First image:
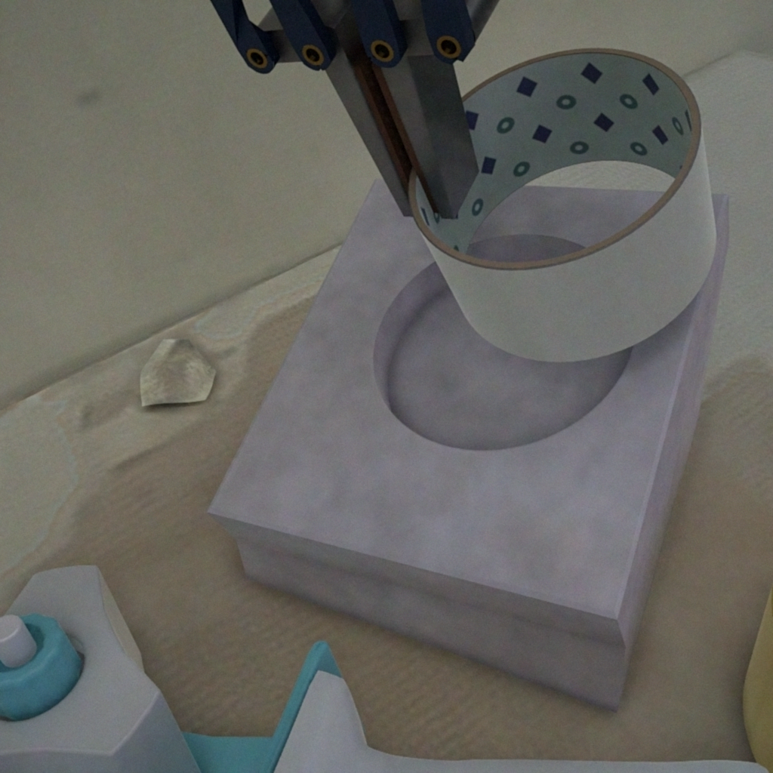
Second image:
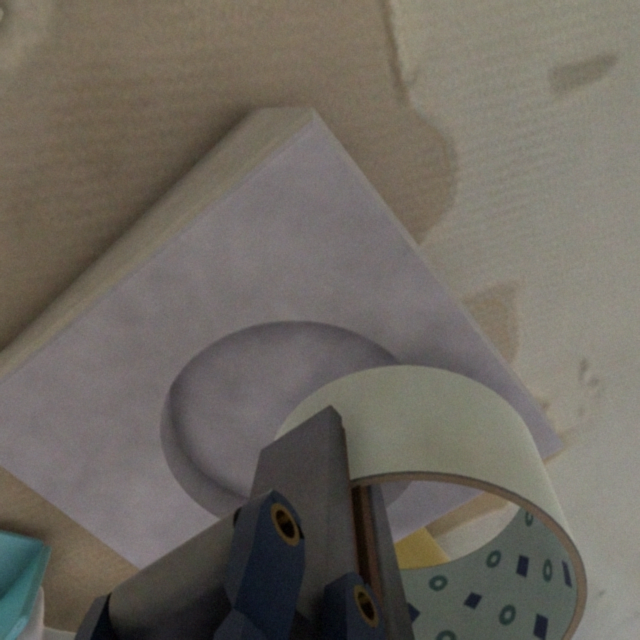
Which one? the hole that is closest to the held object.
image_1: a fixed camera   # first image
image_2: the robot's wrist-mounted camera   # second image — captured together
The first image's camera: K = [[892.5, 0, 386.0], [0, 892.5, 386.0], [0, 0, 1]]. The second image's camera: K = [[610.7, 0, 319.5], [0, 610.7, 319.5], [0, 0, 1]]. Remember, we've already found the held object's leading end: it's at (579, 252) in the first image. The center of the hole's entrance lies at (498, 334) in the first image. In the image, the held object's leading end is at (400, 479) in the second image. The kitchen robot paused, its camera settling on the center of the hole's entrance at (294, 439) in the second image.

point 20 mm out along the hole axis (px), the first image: (485, 295)
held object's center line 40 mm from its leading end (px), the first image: (549, 161)
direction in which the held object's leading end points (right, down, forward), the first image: [0.37, 0.51, 0.77]
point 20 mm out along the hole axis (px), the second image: (293, 482)
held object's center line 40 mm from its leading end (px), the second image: (410, 589)
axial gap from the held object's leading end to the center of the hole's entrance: 16 mm
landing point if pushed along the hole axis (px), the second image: (394, 446)
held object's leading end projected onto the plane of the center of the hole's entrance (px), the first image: (585, 284)

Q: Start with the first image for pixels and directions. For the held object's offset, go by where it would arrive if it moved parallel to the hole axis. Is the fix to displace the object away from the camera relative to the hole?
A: No

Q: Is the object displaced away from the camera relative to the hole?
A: Yes

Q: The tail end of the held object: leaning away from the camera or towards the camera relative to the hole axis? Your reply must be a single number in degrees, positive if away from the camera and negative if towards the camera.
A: -1

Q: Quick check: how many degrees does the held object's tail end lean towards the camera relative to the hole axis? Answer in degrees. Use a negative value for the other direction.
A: 1

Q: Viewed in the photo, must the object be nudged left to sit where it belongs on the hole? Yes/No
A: Yes

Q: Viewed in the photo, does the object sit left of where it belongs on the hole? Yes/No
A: No

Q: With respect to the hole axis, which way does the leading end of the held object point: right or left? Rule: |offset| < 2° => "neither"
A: right

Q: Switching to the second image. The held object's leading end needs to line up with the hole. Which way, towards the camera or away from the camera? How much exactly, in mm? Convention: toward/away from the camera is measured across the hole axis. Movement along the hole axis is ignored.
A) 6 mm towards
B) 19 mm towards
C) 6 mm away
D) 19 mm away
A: A

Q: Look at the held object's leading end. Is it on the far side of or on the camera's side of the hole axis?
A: far side
